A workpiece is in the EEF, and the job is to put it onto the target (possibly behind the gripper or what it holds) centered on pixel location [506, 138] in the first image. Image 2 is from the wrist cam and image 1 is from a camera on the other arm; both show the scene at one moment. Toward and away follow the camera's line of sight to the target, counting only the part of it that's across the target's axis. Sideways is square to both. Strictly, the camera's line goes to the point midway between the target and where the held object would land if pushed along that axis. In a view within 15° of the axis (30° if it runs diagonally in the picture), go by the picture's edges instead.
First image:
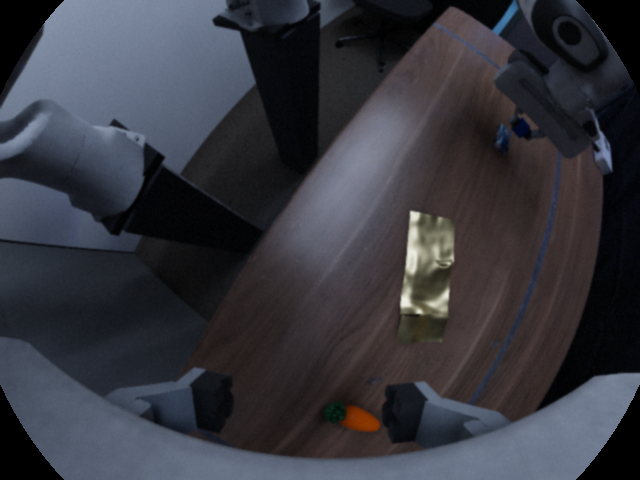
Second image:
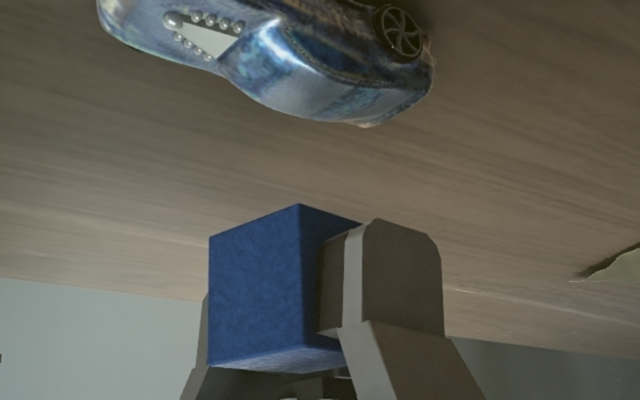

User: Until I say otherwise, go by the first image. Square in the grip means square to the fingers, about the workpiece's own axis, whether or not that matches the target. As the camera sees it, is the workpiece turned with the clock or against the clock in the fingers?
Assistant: with

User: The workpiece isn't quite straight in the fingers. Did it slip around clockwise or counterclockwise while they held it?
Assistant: It slipped around clockwise, 9 degrees.

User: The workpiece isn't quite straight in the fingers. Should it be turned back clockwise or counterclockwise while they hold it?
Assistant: It should be turned back counterclockwise, 9 degrees.

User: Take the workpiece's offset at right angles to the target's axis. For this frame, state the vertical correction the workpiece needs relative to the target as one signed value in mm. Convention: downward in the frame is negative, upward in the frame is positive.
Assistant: -0.6 mm

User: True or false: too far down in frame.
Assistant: False

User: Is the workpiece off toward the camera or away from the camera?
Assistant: away from the camera
